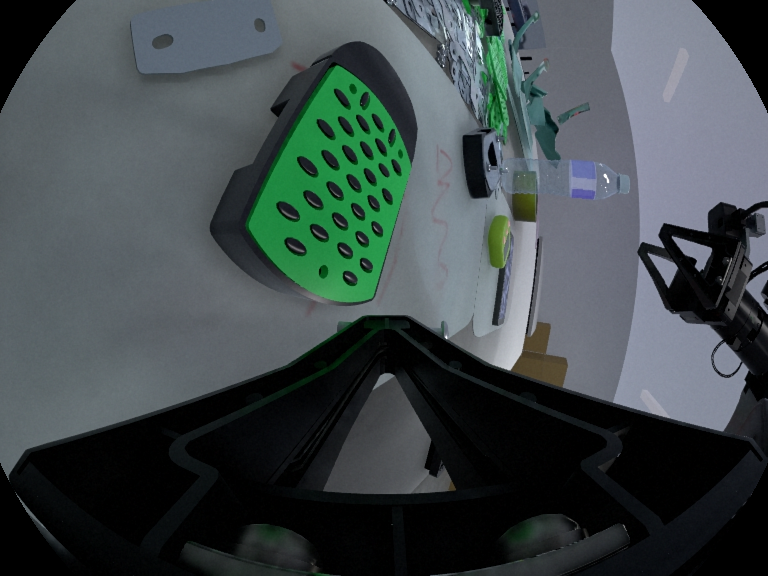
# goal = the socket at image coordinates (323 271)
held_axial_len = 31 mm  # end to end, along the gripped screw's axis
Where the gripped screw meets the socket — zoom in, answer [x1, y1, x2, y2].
[250, 240, 440, 430]
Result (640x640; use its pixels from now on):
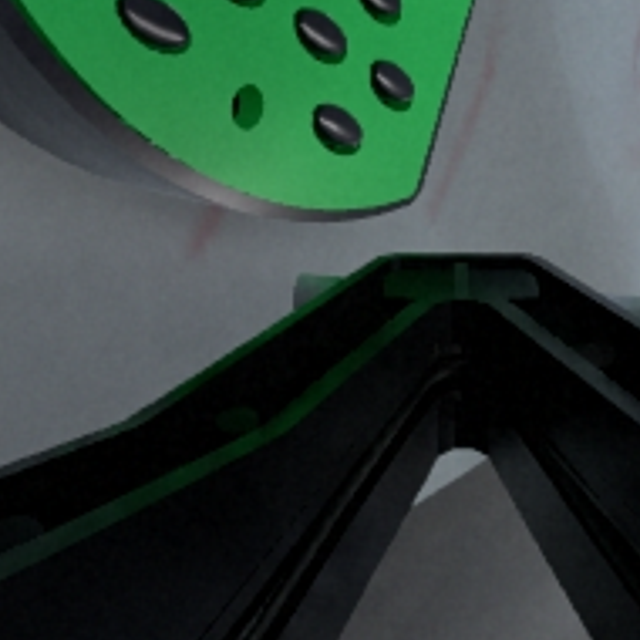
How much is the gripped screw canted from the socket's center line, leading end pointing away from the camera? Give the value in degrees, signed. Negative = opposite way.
-24
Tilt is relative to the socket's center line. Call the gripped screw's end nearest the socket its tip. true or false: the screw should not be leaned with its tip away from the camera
false
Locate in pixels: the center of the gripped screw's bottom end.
(299, 295)
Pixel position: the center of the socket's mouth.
(247, 107)
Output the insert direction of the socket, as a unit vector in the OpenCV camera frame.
[-0.84, -0.13, 0.53]
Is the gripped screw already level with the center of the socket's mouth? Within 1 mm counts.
No
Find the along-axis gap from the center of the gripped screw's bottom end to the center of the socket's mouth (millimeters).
11 mm
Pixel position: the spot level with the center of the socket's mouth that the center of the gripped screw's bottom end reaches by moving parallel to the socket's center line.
(213, 270)
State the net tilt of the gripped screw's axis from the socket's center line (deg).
25°
